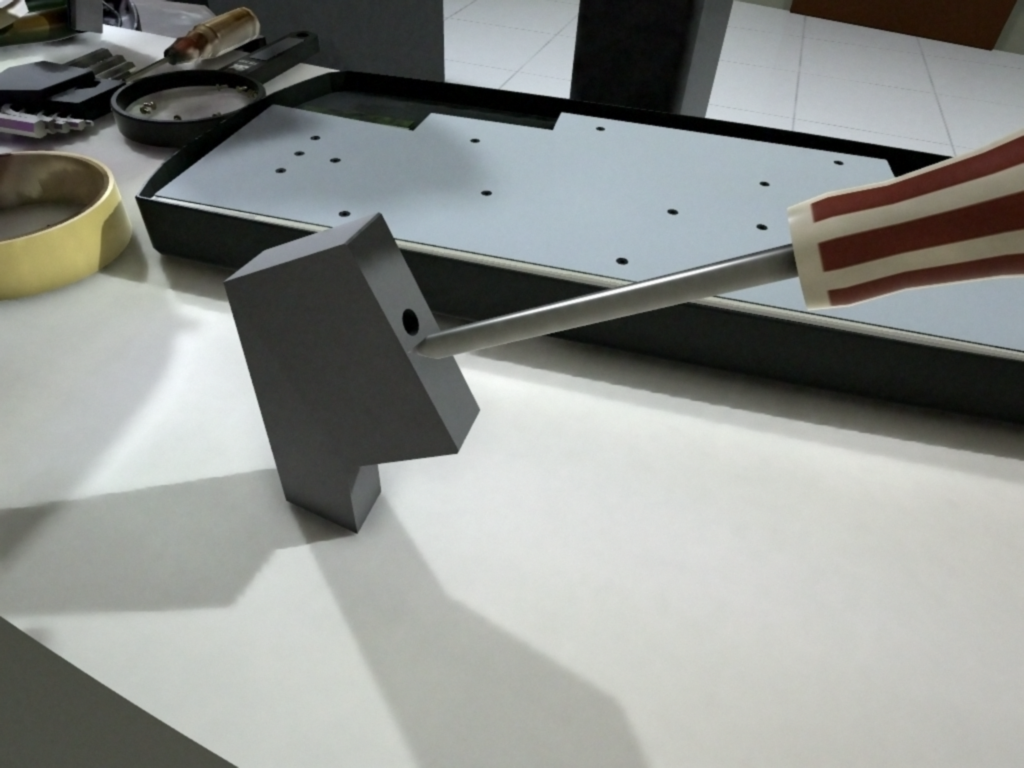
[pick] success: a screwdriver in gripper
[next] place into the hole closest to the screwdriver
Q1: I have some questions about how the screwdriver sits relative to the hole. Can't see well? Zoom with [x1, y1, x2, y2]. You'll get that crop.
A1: [310, 220, 540, 450]
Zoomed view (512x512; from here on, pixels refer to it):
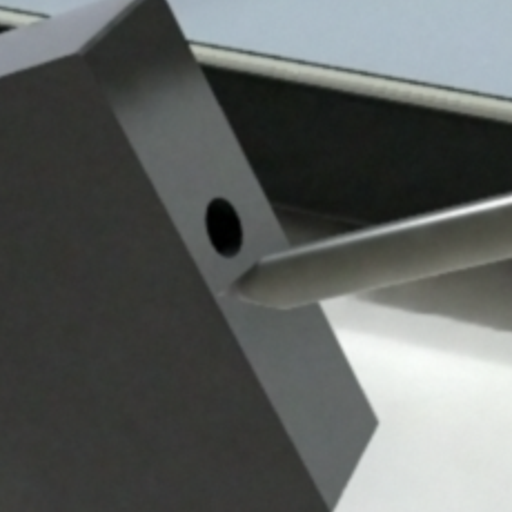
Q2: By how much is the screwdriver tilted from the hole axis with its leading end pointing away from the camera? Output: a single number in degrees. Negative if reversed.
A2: 1
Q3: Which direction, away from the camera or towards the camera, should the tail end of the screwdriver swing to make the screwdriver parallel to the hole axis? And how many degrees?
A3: away, 1°
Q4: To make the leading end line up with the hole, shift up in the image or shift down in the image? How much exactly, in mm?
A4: up, 6 mm
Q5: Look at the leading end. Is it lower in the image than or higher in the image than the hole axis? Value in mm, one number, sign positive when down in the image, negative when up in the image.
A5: 6
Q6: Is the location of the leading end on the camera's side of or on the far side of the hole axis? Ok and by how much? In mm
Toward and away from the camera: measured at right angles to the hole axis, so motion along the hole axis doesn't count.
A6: camera's side, 7 mm
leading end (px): x=218, y=294
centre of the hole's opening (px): x=224, y=227
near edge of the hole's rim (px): x=206, y=231
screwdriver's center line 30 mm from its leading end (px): x=492, y=230
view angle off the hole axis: 57°
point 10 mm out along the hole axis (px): x=307, y=208
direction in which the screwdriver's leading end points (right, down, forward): [-0.87, 0.17, 0.46]
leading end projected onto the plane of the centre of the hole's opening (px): x=201, y=298
